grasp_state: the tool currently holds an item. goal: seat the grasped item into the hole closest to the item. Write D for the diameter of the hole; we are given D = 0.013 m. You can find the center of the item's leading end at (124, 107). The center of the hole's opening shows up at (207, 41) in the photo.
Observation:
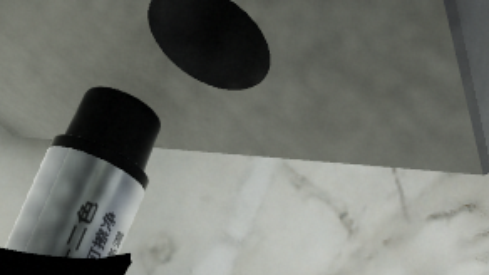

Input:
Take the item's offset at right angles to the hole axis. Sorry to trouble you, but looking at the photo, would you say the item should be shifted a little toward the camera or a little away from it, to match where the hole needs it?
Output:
toward

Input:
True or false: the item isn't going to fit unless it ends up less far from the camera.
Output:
True

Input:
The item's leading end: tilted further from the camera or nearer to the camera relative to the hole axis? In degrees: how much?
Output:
4.8 degrees nearer

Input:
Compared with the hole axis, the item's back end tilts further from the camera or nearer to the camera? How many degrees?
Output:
4.8 degrees further

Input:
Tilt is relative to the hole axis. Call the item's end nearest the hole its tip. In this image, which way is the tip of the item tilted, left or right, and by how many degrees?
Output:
Left, 8.1 degrees

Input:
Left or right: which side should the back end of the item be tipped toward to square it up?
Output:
Left

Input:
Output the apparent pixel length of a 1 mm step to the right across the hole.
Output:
10.6

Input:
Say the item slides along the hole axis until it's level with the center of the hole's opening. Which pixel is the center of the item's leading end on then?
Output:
(153, 61)
